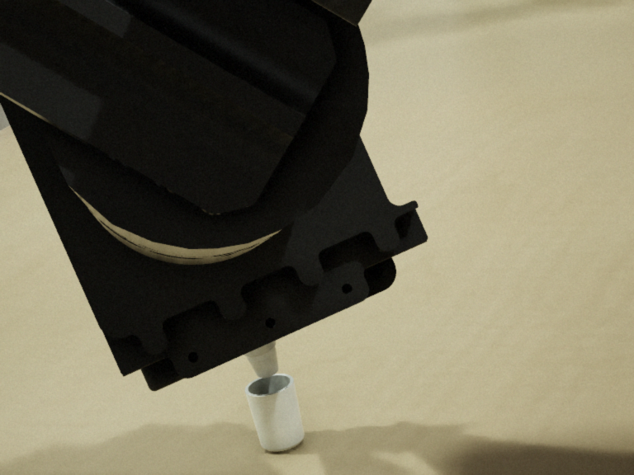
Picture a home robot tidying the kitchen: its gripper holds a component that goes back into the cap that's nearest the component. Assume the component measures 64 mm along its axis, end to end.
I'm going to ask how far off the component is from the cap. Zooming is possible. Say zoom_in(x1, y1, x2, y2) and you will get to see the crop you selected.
zoom_in(220, 320, 320, 420)
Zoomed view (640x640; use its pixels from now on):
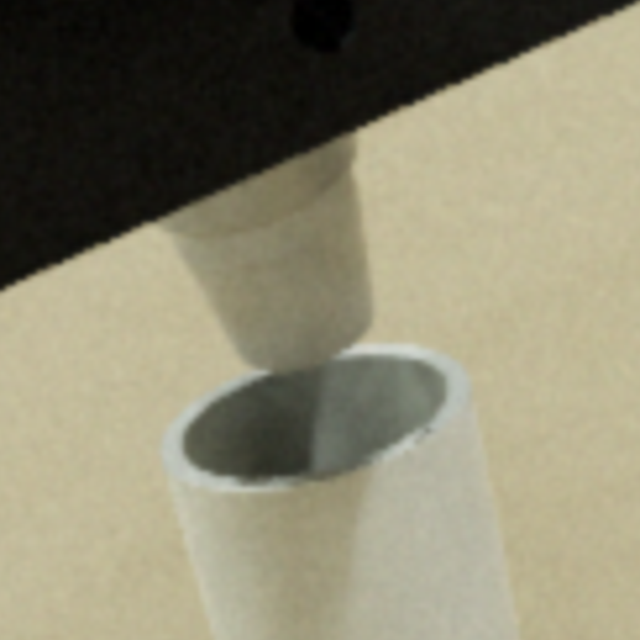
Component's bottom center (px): [310, 343]
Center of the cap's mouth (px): [314, 416]
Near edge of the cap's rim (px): [327, 469]
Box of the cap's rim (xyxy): [182, 355, 447, 478]
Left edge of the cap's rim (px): [182, 448]
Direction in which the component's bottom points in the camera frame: [0.28, 0.89, 0.37]
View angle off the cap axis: 67°
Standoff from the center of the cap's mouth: 3.0 mm
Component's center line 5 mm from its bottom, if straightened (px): [288, 247]
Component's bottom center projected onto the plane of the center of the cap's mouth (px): [324, 401]
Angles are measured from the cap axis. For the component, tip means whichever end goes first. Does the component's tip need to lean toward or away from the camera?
It needs to lean toward the camera.
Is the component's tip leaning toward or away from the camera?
It's leaning away from the camera.
